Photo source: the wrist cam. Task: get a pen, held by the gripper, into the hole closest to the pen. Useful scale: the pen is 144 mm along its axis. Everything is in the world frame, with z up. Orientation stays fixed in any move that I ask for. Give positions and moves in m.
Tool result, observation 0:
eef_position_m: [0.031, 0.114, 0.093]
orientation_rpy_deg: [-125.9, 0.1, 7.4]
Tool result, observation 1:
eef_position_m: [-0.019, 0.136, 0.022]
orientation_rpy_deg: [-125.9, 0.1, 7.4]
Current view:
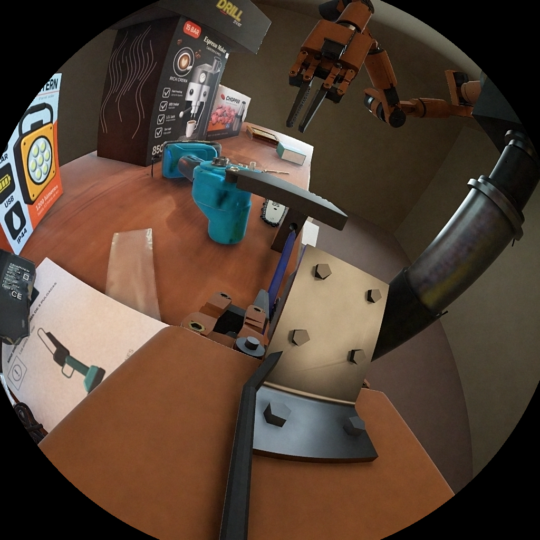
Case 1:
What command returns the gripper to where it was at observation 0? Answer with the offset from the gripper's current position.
[0.050, -0.022, 0.071]
